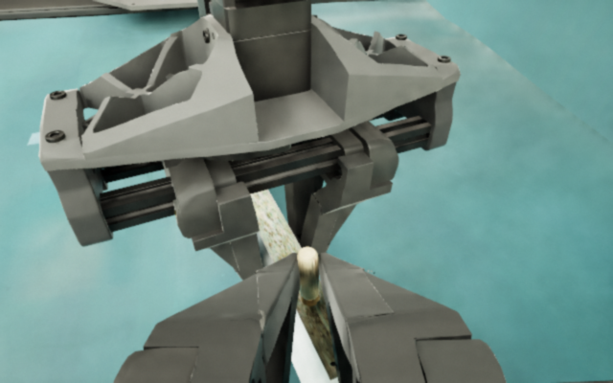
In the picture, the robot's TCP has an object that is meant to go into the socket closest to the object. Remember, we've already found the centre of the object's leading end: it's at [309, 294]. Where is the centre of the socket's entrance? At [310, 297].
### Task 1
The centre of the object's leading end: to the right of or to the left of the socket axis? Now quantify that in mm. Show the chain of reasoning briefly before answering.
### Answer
Leading end at [309, 294], socket at [310, 297]
Gap along the axis ≈ 5.7 mm
Pushed straight in, it lands at [309, 302]
Its miss has a component of 0.6 px to the left
Scale that way ≈ 2.36 px/mm
Offset = 0.6 / 2.36 = 0.3 mm
Answer: left, 0.3 mm

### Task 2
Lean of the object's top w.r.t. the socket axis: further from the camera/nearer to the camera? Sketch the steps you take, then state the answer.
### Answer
If it were straight, the object would be seen about 35° from end-on
It's seen about 39° from end-on
Its top leans 39 - 35 = 4° further from the camera, so its leading end points nearer to the camera
Answer: further

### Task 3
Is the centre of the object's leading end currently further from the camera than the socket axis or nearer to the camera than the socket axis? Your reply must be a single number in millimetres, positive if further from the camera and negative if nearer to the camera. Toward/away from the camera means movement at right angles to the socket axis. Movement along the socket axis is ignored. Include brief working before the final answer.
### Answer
Leading end at [309, 294], socket at [310, 297]
Gap along the axis ≈ 5.7 mm
Pushed straight in, it lands at [309, 302]
Its miss has a component of 5.0 px nearer to the camera
Scale that way ≈ 2.02 px/mm
Offset = 5.0 / 2.02 = 2.5 mm
Answer: -2.5

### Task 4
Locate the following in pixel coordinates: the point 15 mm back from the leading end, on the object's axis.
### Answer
[308, 269]

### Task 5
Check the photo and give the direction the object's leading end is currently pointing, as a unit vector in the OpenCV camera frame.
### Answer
[0.05, 0.80, 0.60]

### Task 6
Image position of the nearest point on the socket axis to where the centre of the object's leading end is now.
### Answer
[310, 289]

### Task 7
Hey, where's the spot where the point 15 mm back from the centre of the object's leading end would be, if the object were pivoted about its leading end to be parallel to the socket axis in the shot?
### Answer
[310, 271]
